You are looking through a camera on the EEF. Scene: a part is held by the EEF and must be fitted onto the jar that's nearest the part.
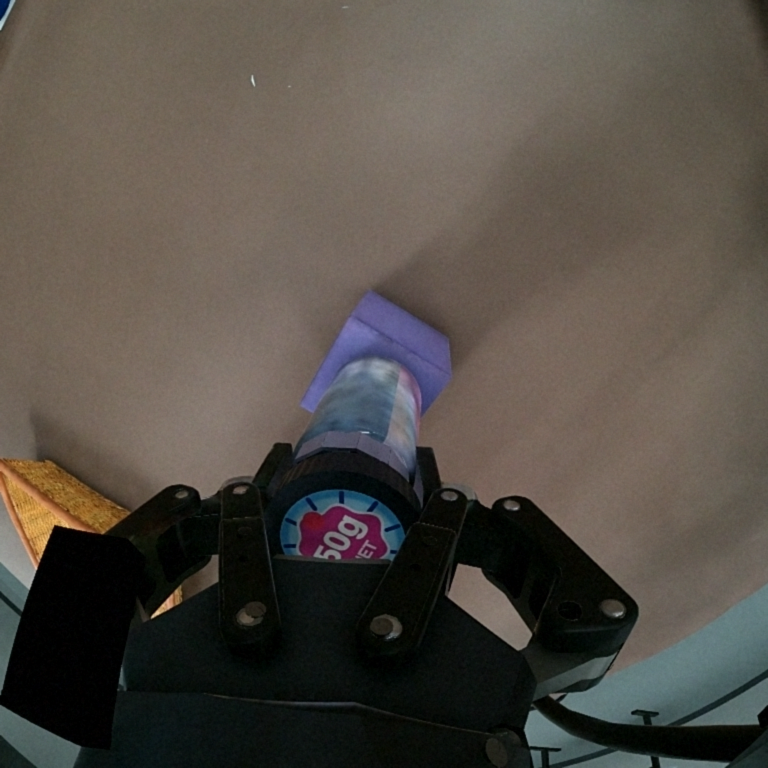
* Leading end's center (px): [345, 520]
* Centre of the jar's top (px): [345, 497]
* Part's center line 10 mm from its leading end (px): [342, 537]
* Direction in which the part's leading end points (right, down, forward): [0.01, -0.23, 0.97]
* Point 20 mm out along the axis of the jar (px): [333, 537]
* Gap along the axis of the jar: 11.2 mm
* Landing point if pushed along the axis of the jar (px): [351, 499]
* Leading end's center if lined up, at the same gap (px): [339, 519]

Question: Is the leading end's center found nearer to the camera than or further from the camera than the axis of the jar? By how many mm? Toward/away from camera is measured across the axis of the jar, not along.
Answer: 0.0 mm

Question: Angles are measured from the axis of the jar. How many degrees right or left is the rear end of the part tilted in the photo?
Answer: 3° right.

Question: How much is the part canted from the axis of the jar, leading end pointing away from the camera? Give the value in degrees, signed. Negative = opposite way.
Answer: 14

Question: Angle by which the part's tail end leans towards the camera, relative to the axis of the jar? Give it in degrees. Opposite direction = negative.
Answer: 14
